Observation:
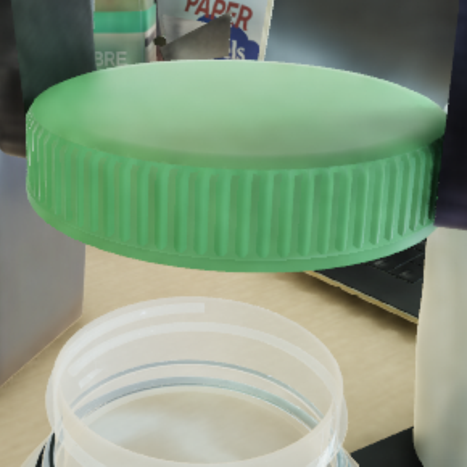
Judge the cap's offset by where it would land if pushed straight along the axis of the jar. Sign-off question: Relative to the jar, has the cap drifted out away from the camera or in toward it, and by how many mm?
In toward the camera, 2.4 mm
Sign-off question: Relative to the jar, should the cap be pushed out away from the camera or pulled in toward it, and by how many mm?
Out away from the camera, 2.4 mm
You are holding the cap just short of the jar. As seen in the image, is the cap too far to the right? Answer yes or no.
Yes
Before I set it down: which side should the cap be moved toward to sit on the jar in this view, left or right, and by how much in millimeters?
Left, 4.5 millimeters
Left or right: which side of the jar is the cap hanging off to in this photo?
right
